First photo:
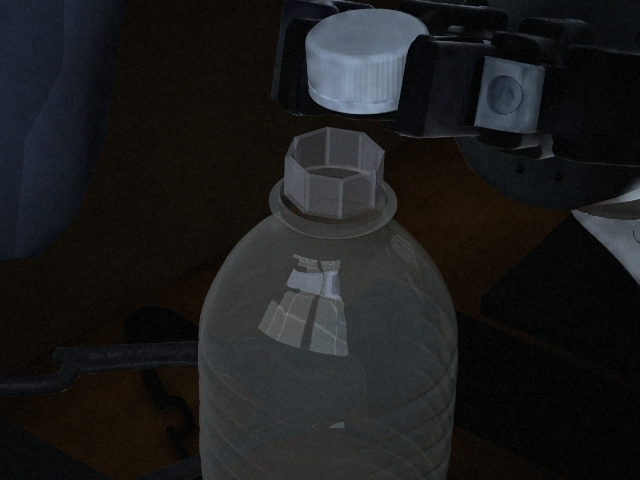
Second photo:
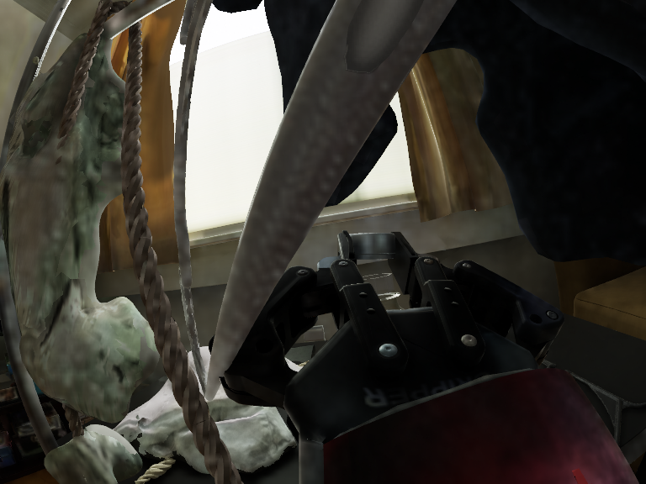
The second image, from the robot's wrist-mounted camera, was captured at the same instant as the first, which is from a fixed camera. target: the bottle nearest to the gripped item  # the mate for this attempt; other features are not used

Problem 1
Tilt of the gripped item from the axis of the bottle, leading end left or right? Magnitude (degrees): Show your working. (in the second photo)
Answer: Leading end at [371, 257]
10 mm back along its center line: [371, 240]
If it were straight, that would be at [368, 241]
The difference has a component of 2.3 px right
At about 1.71 px/mm, that's 2.3 / 1.71 = 1.3 mm
Its back end leans asin(1.3 / 10) = 7° that way, so its leading end points left
Final answer: 7° left

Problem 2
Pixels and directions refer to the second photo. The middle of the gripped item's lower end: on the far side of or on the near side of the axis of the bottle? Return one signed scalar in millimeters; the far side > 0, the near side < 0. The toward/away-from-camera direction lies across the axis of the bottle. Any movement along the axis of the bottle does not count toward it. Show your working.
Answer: The second photo: leading end at [371, 257], bottle at [373, 276]
The first photo: leading end at [370, 87], bottle at [334, 153]
Let g be the gap along the axis, d the offset away from the second photo's camera, and s the offset to the right in the second photo
s ≈ 0.2 mm
In the second photo it looks 10.9 mm out along the axis: 0.99 g + 0.11 d = 10.9
In the first photo it looks 7.6 mm across the axis (right is positive): -0.61 d - 0.79 s = 7.6
Solving: g = 12.4 mm, d = -12.7 mm
Final answer: -12.7

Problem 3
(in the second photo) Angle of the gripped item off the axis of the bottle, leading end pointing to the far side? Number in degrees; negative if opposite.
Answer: 1
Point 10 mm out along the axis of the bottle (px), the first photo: [336, 117]
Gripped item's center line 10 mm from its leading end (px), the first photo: [367, 47]
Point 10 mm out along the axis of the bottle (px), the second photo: [371, 260]
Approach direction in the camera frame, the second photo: [0.15, 0.99, -0.04]
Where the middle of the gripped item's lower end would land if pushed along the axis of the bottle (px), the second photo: [374, 278]
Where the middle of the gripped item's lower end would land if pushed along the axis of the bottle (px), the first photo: [367, 131]
